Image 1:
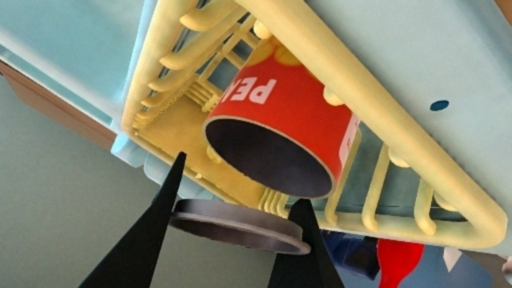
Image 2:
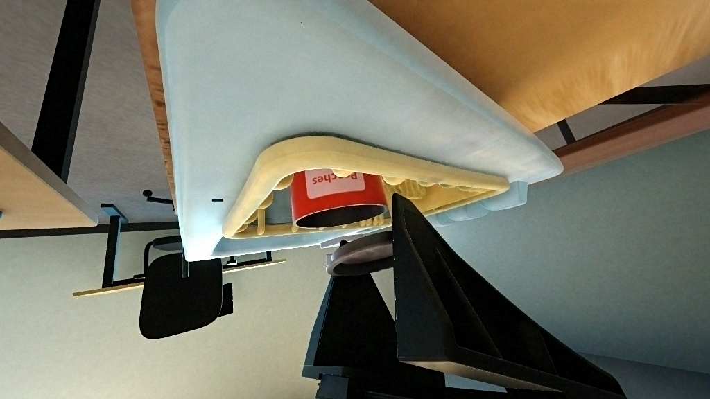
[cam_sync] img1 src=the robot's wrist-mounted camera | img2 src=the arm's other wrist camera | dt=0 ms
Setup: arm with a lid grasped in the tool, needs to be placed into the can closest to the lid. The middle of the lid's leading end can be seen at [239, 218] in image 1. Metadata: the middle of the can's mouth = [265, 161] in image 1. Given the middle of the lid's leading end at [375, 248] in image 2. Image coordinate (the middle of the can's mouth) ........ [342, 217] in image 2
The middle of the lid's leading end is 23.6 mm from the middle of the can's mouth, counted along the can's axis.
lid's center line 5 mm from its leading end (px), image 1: [236, 230]
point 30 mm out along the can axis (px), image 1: [232, 225]
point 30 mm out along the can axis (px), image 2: [349, 264]
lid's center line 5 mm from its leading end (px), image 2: [377, 256]
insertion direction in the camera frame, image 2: [-0.18, -0.95, 0.25]
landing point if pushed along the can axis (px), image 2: [368, 213]
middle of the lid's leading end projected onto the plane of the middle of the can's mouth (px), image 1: [261, 175]
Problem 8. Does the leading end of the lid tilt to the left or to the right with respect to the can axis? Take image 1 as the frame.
left
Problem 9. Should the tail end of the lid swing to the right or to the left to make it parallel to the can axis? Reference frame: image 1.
left
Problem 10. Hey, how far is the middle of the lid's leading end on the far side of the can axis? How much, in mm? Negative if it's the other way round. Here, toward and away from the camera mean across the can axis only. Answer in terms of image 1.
18.2
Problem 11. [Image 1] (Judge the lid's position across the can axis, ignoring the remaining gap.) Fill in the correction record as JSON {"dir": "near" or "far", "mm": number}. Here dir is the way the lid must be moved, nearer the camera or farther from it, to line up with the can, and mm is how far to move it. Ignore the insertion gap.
{"dir": "near", "mm": 18.2}
